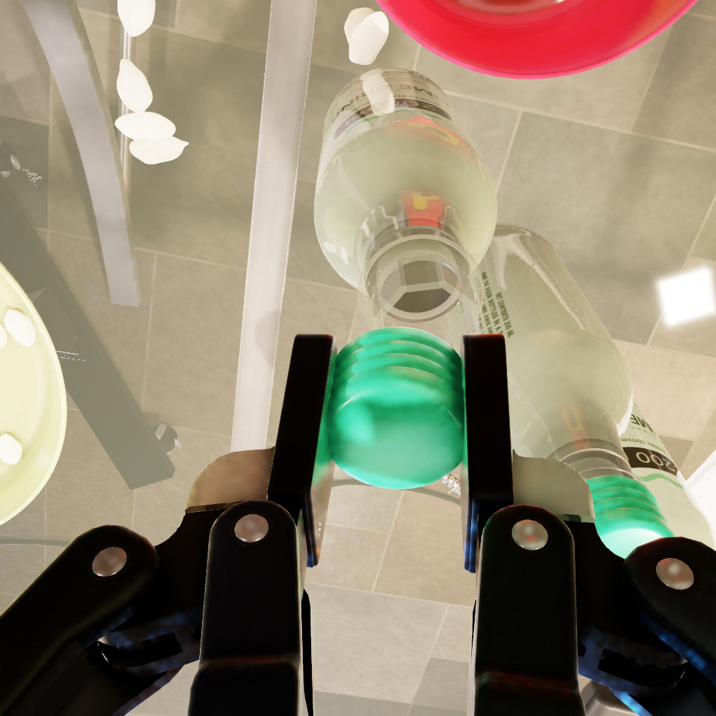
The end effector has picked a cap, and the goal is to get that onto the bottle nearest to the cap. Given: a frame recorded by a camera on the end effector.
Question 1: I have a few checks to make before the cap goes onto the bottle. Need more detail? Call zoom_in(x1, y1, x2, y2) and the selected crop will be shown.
zoom_in(270, 220, 590, 540)
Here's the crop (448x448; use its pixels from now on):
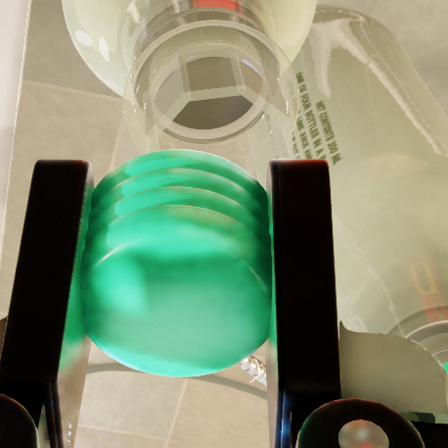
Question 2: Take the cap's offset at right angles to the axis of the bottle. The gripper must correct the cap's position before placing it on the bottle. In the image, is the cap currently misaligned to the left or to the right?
To the left
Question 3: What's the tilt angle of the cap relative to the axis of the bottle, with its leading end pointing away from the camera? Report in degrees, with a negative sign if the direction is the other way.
-8
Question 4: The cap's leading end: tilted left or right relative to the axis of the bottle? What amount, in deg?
Right, 6 deg
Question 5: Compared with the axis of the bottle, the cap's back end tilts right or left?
Left
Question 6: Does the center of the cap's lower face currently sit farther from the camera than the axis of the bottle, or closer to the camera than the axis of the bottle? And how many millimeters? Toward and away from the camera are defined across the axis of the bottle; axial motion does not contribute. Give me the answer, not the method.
Farther, 8 mm
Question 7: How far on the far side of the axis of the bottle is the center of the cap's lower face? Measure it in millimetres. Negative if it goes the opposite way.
8
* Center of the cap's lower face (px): (180, 223)
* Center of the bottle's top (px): (220, 154)
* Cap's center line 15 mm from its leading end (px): (176, 300)
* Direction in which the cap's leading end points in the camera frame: [0.07, -0.61, 0.79]
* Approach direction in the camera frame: [-0.01, -0.49, 0.87]
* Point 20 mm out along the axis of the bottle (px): (235, 232)
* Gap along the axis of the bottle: 3 mm
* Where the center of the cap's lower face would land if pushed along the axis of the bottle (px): (179, 213)
